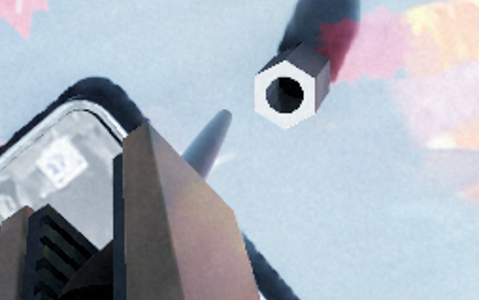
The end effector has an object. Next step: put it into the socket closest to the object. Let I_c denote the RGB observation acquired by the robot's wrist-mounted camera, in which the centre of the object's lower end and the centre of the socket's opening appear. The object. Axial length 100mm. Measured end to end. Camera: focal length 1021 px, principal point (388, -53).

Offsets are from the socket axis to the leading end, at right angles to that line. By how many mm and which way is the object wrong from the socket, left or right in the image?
8.4 mm left

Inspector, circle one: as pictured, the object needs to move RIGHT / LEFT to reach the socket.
Right

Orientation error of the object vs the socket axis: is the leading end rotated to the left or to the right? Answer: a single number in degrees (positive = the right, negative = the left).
-7

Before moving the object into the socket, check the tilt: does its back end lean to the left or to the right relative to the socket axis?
right

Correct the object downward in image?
Yes

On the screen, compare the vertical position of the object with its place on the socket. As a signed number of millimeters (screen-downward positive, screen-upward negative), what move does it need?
+0.9 mm

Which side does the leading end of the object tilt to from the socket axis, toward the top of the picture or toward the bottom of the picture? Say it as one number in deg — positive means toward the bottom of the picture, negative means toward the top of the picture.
3

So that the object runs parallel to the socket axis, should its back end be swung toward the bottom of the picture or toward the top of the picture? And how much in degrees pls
down, 3 degrees

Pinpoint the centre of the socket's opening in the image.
(284, 95)

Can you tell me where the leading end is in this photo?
(224, 117)

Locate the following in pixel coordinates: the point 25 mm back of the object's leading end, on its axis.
(206, 146)

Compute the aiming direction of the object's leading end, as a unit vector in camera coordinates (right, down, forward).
[-0.02, -0.06, 1.00]

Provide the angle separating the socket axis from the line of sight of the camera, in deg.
18 degrees

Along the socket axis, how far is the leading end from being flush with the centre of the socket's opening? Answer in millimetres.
23.4 mm

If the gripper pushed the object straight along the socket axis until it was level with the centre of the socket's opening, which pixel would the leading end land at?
(250, 90)

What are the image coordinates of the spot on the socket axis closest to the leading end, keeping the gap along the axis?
(262, 122)
